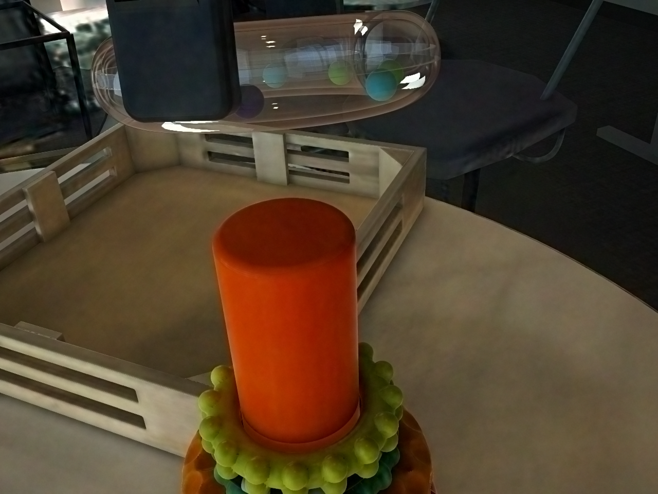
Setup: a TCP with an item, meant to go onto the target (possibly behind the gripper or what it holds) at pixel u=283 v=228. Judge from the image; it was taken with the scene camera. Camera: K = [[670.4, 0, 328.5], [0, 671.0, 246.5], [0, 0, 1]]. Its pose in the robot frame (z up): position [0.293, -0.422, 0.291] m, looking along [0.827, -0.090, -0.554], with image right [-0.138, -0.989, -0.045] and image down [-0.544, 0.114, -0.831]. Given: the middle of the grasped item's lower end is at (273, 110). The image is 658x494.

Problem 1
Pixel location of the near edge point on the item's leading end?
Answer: (275, 134)

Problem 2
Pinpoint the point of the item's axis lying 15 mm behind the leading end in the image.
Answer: (267, 48)

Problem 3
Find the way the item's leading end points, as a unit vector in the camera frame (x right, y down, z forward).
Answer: [0.07, 0.94, 0.32]

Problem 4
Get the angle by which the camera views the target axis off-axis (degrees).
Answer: 58.2

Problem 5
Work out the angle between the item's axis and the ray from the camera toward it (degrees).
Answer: 82.9

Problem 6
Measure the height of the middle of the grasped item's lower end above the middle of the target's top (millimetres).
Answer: 33.5

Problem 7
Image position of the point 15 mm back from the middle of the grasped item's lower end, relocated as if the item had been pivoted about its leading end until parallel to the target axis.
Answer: (267, 51)

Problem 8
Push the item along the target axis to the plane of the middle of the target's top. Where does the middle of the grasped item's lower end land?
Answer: (284, 223)

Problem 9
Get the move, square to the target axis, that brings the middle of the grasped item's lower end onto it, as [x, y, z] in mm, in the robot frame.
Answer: [-2.3, 0.4, 0.0]

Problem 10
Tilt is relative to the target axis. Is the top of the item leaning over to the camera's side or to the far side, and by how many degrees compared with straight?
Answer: To the far side, 14.7 degrees.

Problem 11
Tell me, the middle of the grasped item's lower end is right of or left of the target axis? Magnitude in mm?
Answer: 0.4 mm right

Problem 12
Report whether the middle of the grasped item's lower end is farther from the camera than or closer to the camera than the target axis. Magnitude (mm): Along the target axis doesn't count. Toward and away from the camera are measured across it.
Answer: 2.3 mm farther

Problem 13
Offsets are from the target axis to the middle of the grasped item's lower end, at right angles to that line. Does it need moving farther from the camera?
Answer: No.

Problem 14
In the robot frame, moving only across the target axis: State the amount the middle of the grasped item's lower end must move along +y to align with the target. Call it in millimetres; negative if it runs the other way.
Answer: 0.4
